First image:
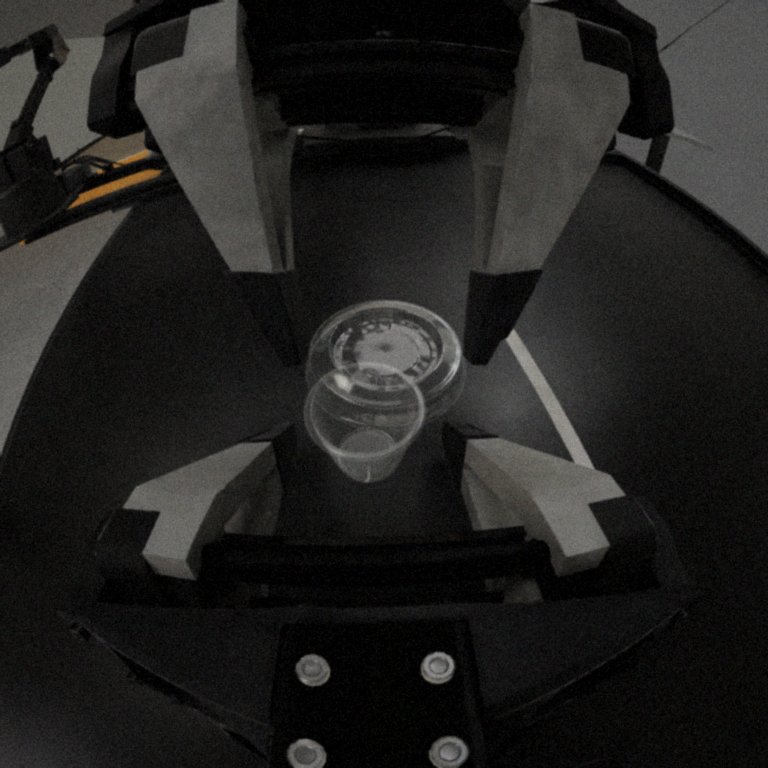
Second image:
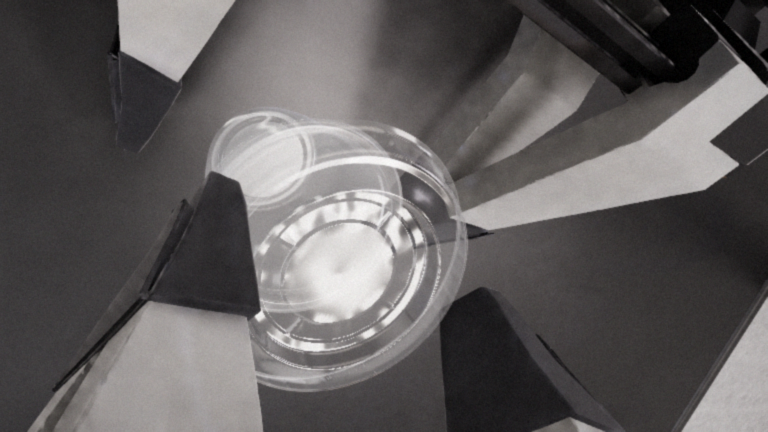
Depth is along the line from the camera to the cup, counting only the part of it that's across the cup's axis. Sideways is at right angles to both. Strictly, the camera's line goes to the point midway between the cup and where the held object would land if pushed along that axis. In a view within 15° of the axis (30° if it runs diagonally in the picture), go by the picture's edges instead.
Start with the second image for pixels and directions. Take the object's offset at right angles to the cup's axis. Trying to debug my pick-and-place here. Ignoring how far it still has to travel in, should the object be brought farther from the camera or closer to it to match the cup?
Farther
